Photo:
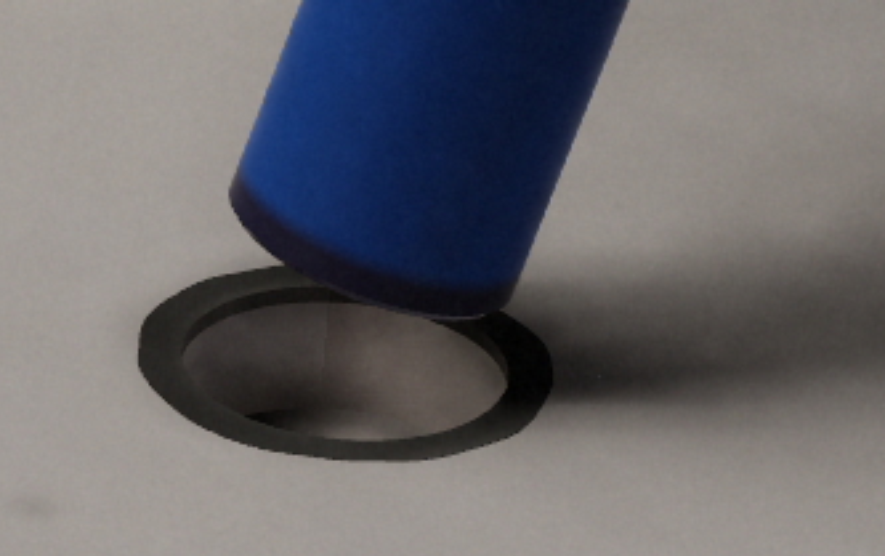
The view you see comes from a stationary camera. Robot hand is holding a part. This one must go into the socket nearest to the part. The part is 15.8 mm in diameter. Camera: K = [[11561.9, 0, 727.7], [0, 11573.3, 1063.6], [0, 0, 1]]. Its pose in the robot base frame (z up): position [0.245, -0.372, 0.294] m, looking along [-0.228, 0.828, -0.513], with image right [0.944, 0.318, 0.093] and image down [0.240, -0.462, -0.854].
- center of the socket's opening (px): [345, 362]
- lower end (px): [367, 249]
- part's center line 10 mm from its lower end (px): [433, 80]
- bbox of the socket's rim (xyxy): [180, 286, 509, 440]
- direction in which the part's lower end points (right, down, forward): [-0.35, 0.84, 0.41]
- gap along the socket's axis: 6 mm
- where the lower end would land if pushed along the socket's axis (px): [359, 344]
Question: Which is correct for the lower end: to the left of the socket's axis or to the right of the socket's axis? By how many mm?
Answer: 1 mm right
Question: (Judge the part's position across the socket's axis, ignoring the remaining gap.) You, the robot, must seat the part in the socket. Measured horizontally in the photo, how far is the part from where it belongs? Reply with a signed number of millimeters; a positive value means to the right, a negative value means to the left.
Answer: +1 mm
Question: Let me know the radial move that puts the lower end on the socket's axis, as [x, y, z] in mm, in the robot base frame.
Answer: [0.0, -2.3, 0.0]
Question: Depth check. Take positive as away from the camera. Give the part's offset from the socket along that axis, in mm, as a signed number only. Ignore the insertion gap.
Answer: +2
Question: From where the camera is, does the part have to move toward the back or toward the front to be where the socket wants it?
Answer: front
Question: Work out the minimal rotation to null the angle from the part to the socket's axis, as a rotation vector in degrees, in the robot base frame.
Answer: [9, -13, 0]
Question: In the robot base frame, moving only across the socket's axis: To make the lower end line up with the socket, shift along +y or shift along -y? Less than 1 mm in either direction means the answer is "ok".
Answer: -y
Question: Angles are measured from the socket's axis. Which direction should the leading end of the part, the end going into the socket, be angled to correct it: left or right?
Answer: right
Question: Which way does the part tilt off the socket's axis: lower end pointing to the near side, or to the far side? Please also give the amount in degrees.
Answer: 5° to the near side
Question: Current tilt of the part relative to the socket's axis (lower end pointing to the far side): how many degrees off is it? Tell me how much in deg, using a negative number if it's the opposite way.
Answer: -5
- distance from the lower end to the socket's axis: 2 mm
